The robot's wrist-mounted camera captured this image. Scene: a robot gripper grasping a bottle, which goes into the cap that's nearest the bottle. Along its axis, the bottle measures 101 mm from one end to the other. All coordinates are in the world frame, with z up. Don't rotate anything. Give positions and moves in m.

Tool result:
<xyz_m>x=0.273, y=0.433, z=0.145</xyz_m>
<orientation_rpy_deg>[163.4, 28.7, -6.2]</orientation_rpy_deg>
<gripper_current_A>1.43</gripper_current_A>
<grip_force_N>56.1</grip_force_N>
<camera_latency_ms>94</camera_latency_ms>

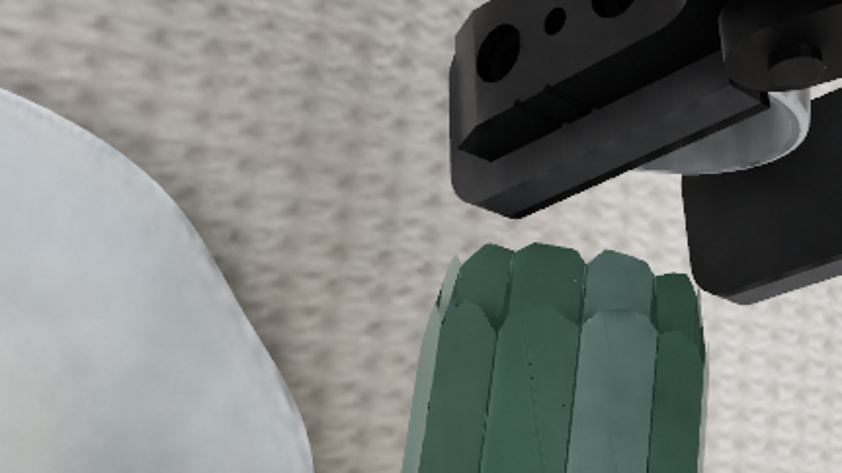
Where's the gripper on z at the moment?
0.145
